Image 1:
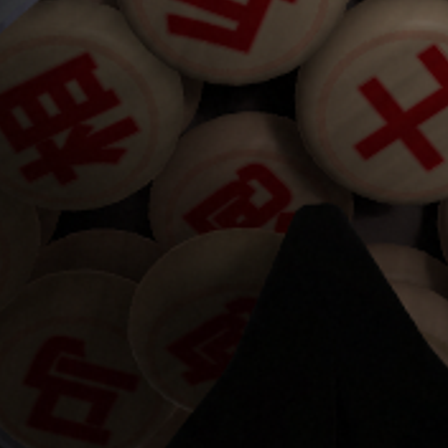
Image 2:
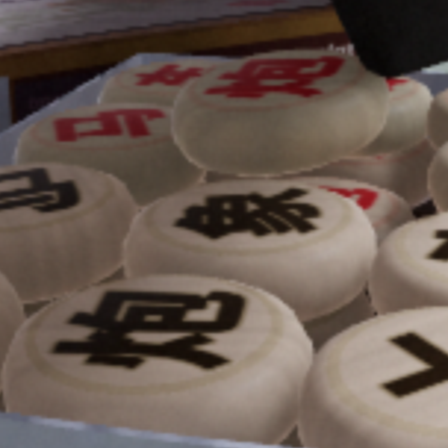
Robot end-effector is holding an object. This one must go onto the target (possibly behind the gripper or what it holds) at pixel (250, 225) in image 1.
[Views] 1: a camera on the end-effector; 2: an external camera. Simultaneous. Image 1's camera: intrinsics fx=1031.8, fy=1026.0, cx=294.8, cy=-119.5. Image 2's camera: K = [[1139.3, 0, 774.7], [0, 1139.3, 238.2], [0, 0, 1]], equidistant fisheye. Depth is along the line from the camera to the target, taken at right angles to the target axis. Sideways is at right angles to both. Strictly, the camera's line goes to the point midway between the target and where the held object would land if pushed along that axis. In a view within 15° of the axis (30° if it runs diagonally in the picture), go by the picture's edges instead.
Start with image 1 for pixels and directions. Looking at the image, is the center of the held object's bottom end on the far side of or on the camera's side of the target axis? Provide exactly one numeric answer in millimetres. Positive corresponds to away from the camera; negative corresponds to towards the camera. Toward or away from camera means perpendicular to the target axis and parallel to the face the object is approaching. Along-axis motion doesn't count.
4.2
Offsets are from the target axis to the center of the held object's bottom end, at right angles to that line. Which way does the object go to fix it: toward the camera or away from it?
Toward the camera, 4.2 mm.
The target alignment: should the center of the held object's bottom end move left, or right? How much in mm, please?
Right, 0.2 mm
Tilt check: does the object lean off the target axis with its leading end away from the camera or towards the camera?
Towards
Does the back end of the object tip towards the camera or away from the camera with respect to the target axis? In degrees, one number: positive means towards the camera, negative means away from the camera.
-8
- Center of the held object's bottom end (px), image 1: (244,299)
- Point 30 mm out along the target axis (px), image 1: (240,407)
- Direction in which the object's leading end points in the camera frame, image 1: [-0.01, -0.43, 0.90]
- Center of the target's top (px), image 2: (314,203)
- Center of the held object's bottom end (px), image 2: (284,140)
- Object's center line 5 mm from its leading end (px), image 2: (279,101)
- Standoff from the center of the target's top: 8.8 mm
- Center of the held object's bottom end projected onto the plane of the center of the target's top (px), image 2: (284,209)
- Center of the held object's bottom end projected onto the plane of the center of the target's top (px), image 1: (247,252)
